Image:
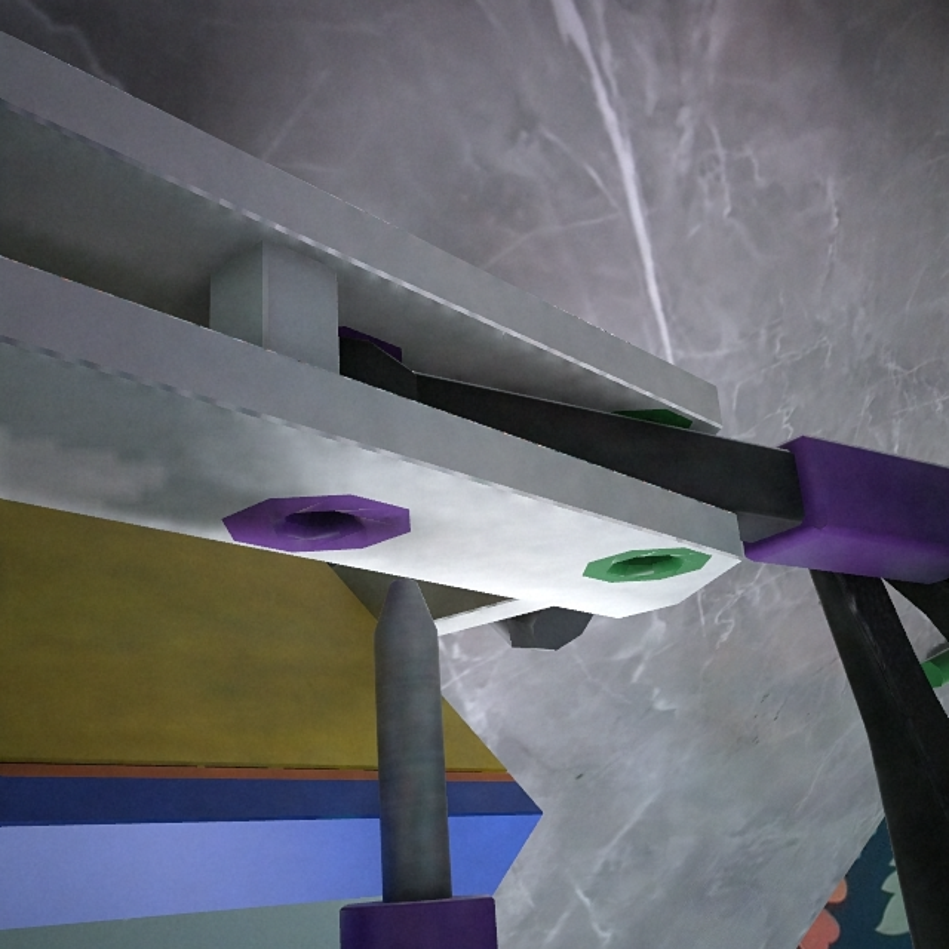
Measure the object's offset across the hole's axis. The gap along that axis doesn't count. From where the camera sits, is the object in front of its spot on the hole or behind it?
behind
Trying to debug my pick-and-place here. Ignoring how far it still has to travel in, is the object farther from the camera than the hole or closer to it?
Farther
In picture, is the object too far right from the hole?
Yes
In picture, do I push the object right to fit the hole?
No
